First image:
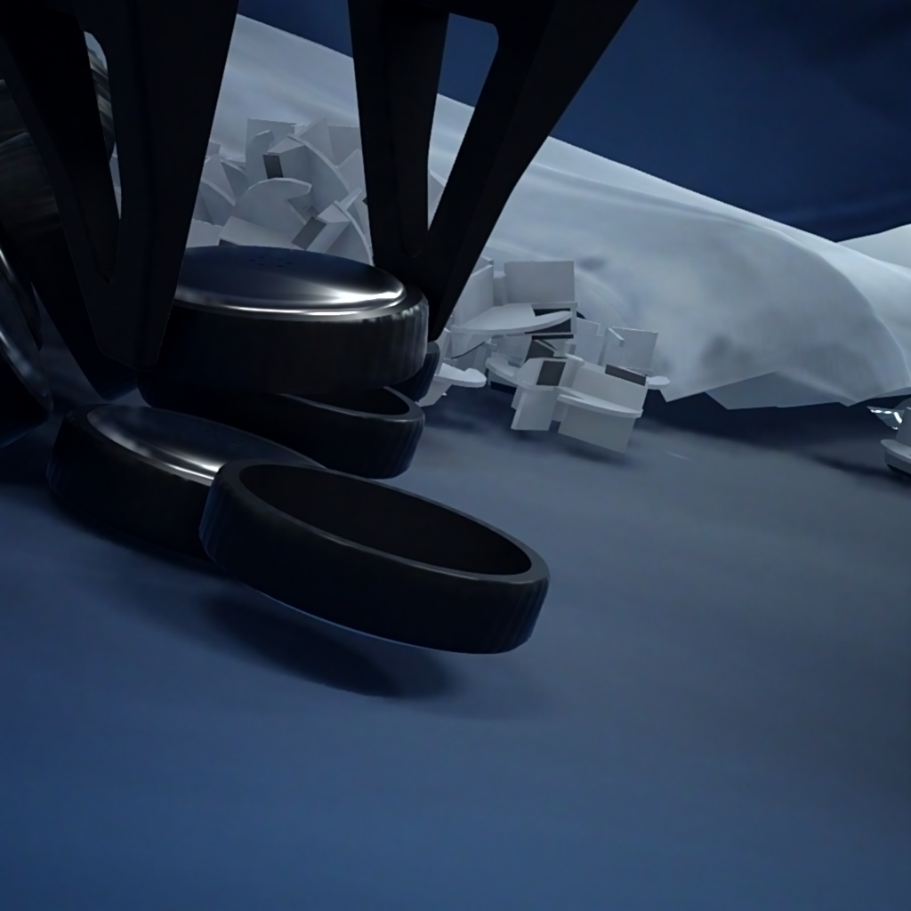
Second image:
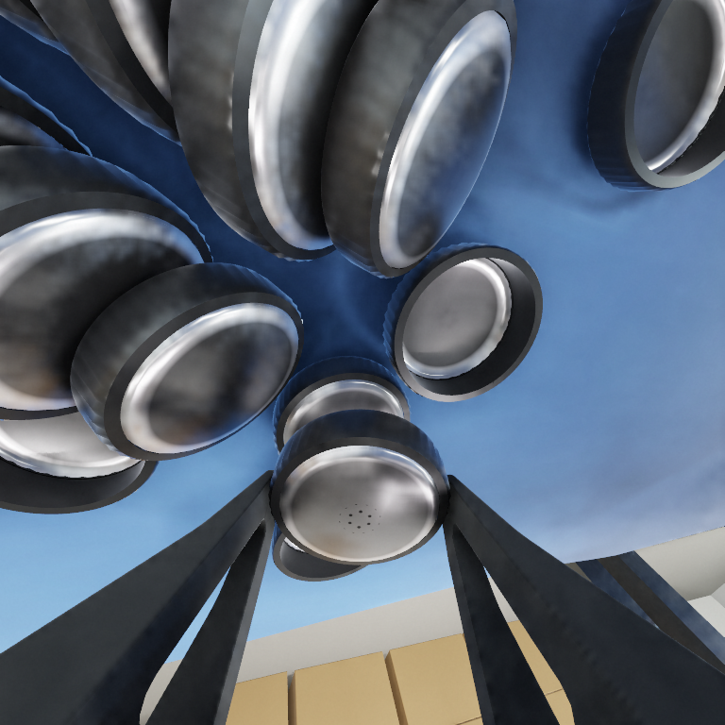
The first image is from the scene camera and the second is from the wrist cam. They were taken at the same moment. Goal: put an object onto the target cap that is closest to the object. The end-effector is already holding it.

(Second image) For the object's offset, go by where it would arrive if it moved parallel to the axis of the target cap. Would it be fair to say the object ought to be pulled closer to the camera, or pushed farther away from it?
pulled
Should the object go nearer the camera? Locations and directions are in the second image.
Yes
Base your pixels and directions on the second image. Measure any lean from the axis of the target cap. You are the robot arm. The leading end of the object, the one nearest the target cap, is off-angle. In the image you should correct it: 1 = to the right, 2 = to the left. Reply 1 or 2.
2
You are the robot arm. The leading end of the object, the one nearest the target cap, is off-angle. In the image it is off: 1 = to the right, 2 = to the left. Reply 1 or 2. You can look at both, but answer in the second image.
1
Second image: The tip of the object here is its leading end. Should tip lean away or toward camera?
toward
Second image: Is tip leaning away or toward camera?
away
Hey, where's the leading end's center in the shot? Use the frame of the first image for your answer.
[264, 351]
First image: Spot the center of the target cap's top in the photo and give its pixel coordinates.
[224, 435]
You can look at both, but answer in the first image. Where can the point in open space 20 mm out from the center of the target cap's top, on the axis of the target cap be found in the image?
[257, 330]
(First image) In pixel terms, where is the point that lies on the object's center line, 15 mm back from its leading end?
[270, 269]
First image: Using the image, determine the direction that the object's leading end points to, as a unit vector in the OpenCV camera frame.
[-0.09, 0.96, 0.28]
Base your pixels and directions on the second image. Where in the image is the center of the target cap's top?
[348, 438]
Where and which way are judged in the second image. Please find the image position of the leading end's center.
[359, 477]
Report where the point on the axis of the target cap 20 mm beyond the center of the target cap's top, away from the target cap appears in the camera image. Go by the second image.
[360, 478]
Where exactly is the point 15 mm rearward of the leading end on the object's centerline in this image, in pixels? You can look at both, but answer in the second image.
[359, 515]
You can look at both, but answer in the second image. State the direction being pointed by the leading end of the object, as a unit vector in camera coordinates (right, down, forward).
[-0.01, -0.40, 0.92]
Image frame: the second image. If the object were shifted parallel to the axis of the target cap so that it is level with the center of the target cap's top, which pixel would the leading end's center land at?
[349, 444]
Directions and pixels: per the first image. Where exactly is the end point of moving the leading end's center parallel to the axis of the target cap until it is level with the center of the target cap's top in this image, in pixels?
[235, 441]
